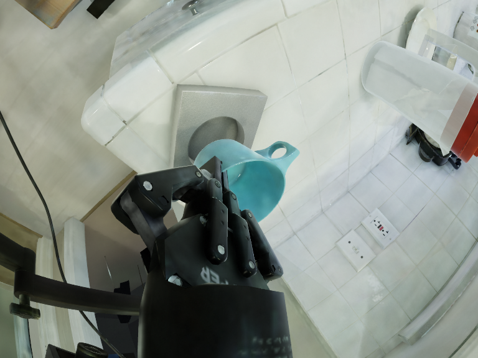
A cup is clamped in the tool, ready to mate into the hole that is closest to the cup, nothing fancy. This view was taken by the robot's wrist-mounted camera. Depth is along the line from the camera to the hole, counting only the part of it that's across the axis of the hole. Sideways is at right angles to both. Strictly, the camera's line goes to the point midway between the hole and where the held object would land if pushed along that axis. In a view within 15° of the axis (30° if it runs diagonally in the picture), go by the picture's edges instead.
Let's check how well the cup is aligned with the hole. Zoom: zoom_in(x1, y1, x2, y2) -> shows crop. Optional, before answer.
zoom_in(130, 100, 280, 250)
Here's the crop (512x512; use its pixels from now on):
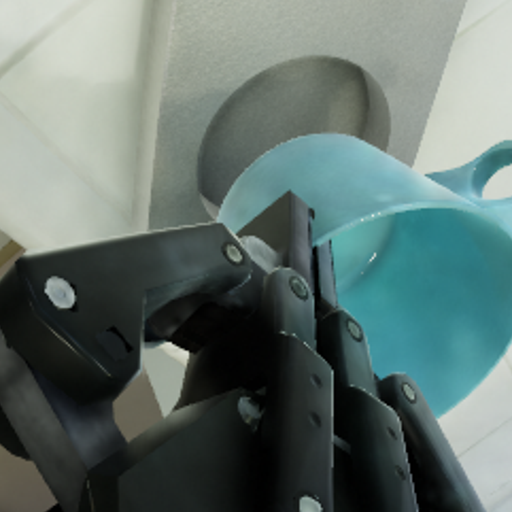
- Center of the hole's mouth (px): (298, 154)
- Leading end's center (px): (307, 219)
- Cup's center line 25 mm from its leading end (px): (336, 262)
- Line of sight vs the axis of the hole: 41°
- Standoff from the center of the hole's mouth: 24.1 mm
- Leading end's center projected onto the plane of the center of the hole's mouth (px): (281, 181)

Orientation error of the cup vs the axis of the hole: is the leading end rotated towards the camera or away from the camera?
Away

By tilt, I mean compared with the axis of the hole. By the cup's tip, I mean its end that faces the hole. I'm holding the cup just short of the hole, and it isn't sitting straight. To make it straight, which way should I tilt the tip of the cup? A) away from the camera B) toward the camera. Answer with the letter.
B

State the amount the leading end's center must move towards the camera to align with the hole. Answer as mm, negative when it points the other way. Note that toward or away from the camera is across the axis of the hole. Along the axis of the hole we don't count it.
5.5

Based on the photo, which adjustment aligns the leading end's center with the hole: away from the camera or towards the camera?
Towards

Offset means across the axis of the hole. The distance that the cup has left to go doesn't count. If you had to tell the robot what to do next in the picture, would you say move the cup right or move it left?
I'd say move it right.

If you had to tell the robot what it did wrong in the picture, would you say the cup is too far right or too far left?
I'd say it's too far left.
